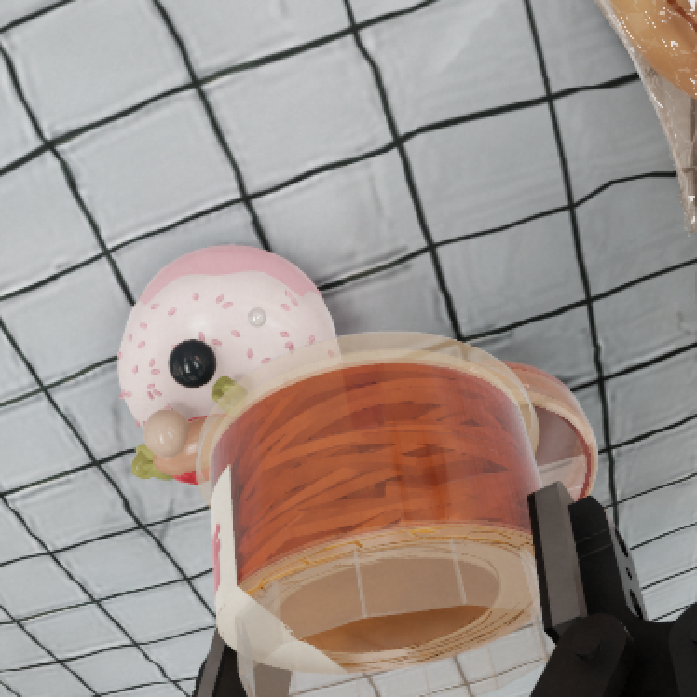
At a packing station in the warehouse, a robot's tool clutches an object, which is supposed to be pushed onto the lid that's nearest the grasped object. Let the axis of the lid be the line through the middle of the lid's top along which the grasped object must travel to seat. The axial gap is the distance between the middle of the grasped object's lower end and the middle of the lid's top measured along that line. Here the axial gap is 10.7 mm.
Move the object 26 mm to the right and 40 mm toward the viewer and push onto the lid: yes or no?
No. That move goes the wrong way. Swing the object's rear end 11.5° toward the viewer, pivoting on its leading end. Shift the object 26 mm to the right and 40 mm away from the viewer. Then push it straight on.
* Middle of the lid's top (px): (480, 494)
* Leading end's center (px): (366, 447)
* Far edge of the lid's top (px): (494, 567)
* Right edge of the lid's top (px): (600, 460)
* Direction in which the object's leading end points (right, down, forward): [-0.13, -0.73, 0.67]
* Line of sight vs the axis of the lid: 48.4°
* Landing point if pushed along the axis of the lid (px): (361, 419)
